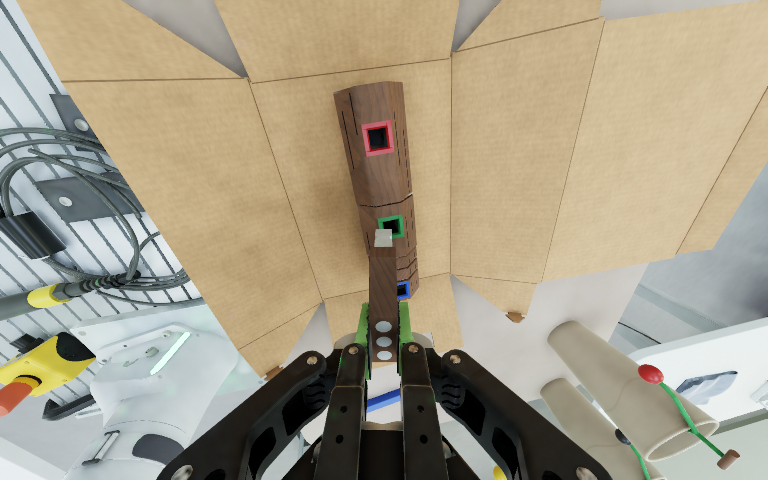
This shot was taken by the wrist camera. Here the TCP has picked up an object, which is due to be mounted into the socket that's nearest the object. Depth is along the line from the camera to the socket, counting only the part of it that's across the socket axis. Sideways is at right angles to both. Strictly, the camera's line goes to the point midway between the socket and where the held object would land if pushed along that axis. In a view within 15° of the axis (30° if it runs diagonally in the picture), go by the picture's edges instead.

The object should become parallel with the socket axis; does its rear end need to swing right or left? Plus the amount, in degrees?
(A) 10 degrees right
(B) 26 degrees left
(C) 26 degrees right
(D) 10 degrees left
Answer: A
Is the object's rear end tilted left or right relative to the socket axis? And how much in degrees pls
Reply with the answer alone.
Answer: 10 degrees left
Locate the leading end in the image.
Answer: (383, 233)
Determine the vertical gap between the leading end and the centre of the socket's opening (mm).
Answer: 16
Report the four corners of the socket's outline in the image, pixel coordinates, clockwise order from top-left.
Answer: (382, 221), (398, 218), (400, 233), (384, 236)
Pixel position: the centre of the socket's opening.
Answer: (391, 227)
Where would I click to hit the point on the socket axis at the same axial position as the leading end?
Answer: (395, 235)
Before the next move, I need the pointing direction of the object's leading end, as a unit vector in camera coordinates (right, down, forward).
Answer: [0.01, -0.49, 0.87]
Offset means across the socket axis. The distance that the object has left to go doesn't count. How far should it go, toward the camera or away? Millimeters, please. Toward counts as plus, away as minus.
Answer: -6 mm
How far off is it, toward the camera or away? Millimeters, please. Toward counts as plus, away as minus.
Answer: +6 mm
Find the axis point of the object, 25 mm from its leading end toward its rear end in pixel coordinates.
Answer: (383, 251)
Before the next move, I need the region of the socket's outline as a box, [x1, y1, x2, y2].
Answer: [382, 218, 400, 236]
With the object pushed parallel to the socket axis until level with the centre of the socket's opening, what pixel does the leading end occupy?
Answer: (380, 226)
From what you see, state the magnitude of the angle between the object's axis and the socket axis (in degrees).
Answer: 10
